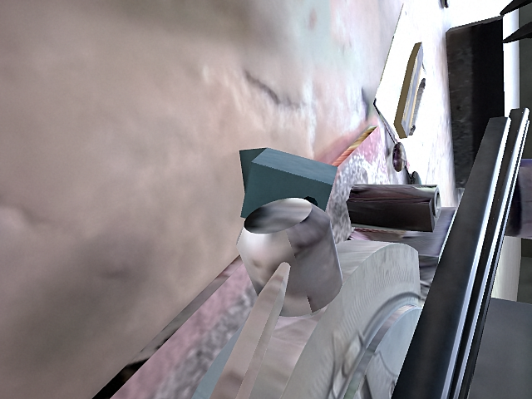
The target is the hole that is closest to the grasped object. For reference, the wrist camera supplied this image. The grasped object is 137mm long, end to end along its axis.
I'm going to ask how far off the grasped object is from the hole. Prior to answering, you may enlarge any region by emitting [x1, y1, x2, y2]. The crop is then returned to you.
[190, 150, 380, 340]
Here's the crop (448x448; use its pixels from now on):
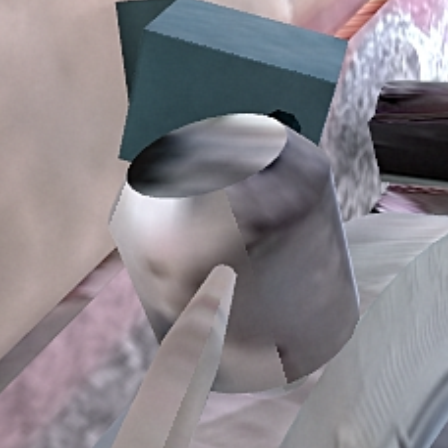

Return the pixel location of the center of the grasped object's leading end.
(224, 274)

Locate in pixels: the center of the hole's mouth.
(280, 129)

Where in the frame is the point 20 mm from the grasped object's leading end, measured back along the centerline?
(190, 356)

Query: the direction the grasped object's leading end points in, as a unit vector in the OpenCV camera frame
[0.29, -0.41, 0.87]

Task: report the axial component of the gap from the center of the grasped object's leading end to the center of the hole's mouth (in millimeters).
70.3

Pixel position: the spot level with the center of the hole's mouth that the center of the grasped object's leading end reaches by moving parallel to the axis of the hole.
(285, 119)

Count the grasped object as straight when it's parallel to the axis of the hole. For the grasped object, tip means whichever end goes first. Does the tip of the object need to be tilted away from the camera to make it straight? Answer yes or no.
yes

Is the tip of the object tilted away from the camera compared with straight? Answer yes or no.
no

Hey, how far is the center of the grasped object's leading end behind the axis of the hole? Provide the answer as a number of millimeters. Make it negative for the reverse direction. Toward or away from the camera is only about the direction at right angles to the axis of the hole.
-2.7
